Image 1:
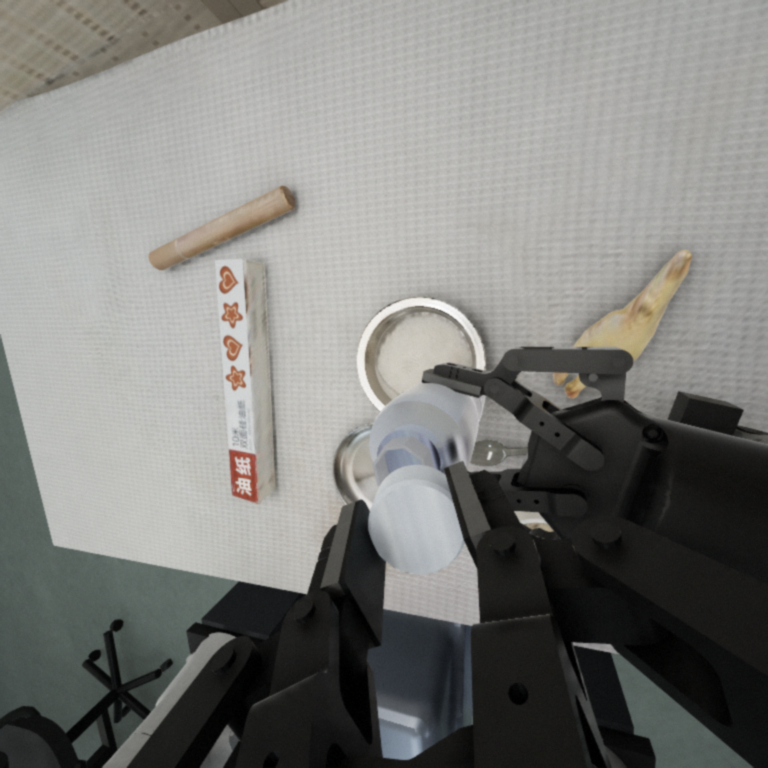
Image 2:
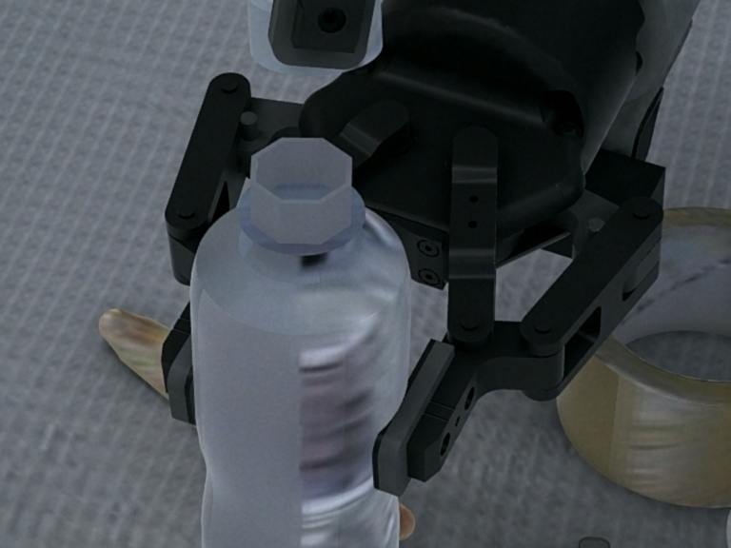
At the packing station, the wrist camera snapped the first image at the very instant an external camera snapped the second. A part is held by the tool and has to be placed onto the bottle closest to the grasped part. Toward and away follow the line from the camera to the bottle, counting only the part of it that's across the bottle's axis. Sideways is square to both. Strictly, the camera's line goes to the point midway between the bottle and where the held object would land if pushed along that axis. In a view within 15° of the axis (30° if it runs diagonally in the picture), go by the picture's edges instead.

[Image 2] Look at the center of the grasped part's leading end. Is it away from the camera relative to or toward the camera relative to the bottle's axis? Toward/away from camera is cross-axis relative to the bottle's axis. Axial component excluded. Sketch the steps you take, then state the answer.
Image 2: leading end at (316, 47), bottle at (301, 169)
Image 1: leading end at (418, 507), bottle at (399, 472)
Let g be the gap along the axis, d the offset away from image 2's camera, and s the offset to the right in image 2
s ≈ 3.4 mm
In image 2 it looks 29.1 mm out along the axis: 0.76 g + 0.65 d = 29.1
In image 1 it looks 6.1 mm out along the axis: 0.49 g - 0.63 d + 0.61 s = 6.1
Solving: g = 26.3 mm, d = 14.0 mm
Final answer: away
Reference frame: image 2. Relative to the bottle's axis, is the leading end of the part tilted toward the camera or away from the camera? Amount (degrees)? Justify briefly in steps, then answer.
Leading end at (316, 47)
10 mm back along its center line: (314, 8)
If it were straight, that would be at (316, 13)
The difference has a component of 5.6 px away from the camera
At about 2.57 px/mm, that's 5.6 / 2.57 = 2.2 mm
Its tail end leans asin(2.2 / 10) = 13° that way, so its leading end points toward the camera
Final answer: 13° toward
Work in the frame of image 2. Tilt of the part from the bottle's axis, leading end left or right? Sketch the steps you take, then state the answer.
Leading end at (316, 47)
10 mm back along its center line: (314, 8)
If it were straight, that would be at (316, 13)
The difference has a component of 2.3 px left
At about 4.26 px/mm, that's 2.3 / 4.26 = 0.5 mm
Its tail end leans asin(0.5 / 10) = 3° that way, so its leading end points right
Final answer: right
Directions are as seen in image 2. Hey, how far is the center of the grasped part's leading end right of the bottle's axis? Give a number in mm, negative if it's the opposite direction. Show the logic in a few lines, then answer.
Leading end at (316, 47), bottle at (301, 169)
Gap along the axis ≈ 26.3 mm
Pushed straight on, it lands at (315, 132)
Its miss has a component of 14.2 px right
Scale that way ≈ 4.14 px/mm
Offset = 14.2 / 4.14 = 3.4 mm
Final answer: 3.4
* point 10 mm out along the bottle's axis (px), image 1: (393, 482)
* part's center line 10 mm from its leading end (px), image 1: (417, 520)
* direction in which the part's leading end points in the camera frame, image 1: [0.13, -0.08, 0.99]
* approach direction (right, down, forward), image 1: [0.32, -0.18, 0.93]
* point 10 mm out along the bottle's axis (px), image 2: (301, 137)
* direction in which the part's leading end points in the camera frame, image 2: [0.04, 0.86, 0.50]
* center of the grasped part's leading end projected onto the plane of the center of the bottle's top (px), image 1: (432, 476)
